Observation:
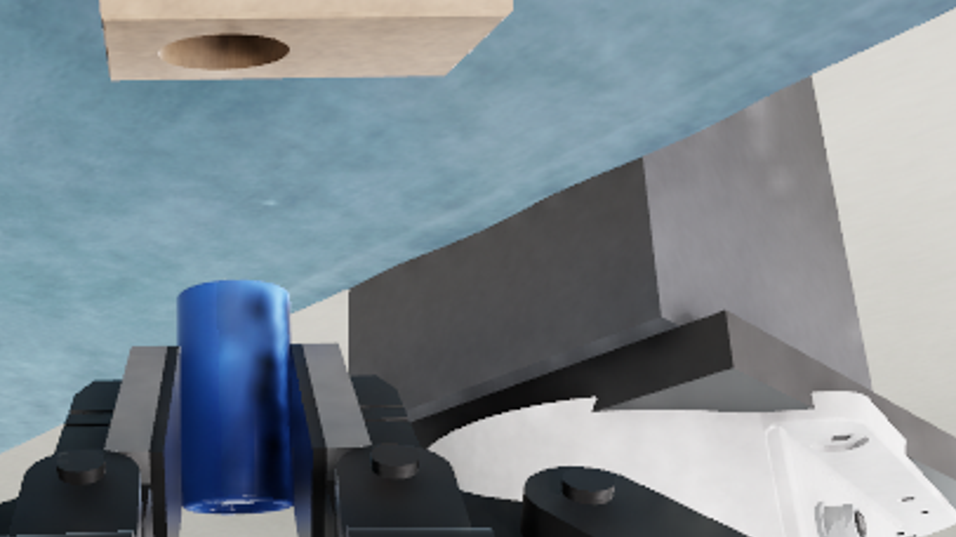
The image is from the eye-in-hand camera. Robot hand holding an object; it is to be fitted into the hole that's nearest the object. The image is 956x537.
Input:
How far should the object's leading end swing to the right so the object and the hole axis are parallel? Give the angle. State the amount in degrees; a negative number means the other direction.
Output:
0

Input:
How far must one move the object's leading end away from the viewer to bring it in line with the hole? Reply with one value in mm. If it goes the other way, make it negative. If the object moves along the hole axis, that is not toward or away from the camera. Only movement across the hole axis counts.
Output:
-10.7

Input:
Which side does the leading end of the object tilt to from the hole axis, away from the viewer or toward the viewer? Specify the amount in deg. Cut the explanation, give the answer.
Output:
Away, 15°

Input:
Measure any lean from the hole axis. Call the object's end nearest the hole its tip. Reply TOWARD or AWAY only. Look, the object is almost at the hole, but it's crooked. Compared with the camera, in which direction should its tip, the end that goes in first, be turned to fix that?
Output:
TOWARD
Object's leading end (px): (232,297)
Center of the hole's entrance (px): (224,52)
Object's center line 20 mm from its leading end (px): (236,434)
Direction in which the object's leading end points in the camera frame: [-0.03, -0.97, 0.24]
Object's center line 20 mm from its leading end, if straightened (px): (237,436)
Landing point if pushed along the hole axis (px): (225,73)
